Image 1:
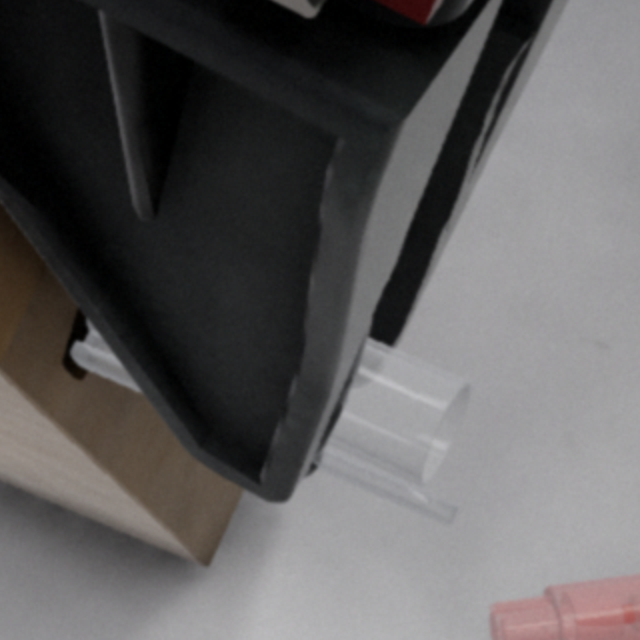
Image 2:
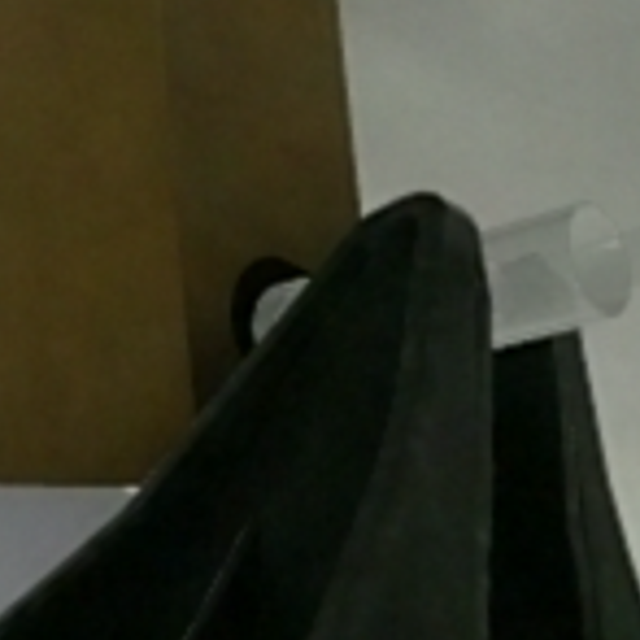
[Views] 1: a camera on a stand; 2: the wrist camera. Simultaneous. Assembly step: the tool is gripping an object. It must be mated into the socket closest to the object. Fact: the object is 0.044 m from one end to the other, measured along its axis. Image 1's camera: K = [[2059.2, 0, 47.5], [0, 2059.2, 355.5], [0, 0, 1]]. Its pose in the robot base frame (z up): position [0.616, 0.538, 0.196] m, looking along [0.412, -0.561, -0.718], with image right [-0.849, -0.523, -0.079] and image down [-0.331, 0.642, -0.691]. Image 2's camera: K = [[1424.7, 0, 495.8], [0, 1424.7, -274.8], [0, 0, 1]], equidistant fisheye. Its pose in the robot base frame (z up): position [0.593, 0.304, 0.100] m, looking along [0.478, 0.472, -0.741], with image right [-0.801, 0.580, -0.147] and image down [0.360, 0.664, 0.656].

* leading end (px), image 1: [106, 298]
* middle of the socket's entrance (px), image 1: [106, 299]
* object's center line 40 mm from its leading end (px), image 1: [443, 450]
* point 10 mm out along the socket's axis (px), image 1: [186, 329]
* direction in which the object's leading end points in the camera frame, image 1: [-0.85, -0.40, 0.36]
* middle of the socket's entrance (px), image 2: [291, 320]
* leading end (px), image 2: [300, 336]
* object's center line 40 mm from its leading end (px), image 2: [613, 257]
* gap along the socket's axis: 0.08 cm
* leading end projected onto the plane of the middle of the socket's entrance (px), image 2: [295, 337]
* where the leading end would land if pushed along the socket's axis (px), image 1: [99, 296]
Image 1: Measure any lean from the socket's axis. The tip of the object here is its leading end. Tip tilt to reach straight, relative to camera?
3° away from the camera.
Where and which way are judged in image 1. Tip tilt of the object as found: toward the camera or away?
As found, the tip is tilted 3° toward the camera.
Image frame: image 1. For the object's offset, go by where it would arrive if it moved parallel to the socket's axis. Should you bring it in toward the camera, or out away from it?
Out away from it
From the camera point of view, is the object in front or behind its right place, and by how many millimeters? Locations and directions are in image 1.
In front, 1.9 mm
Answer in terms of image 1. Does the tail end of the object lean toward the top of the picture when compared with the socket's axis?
no
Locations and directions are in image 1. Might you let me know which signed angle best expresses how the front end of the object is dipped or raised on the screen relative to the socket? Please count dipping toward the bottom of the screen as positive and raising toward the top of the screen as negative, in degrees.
-4°
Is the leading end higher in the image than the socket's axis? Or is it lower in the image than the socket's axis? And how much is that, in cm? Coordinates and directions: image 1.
higher, 0.01 cm
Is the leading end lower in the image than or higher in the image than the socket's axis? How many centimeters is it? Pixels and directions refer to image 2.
lower, 0.19 cm
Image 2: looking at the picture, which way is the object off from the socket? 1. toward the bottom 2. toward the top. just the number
1
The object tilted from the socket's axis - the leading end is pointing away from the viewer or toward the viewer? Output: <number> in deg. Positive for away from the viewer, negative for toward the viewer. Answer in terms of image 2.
-3
